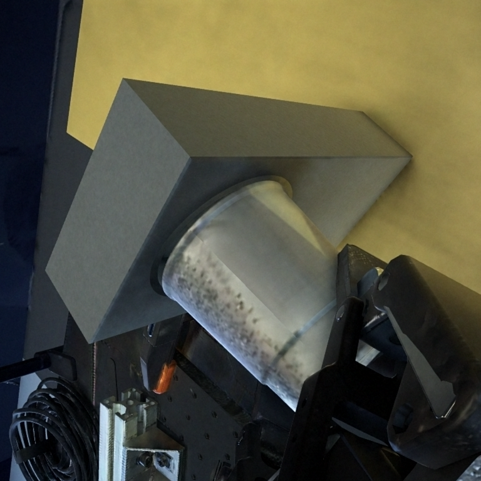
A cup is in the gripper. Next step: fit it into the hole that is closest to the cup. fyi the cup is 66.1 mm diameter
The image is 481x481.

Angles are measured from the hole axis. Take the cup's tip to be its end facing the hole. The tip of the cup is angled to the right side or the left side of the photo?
It is angled to the left side.

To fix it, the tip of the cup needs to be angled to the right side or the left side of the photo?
It needs to be angled to the right side.

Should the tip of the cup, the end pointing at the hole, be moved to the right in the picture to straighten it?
Yes

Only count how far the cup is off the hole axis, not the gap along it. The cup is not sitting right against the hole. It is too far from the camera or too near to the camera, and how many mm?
Too near to the camera, by 9 mm.
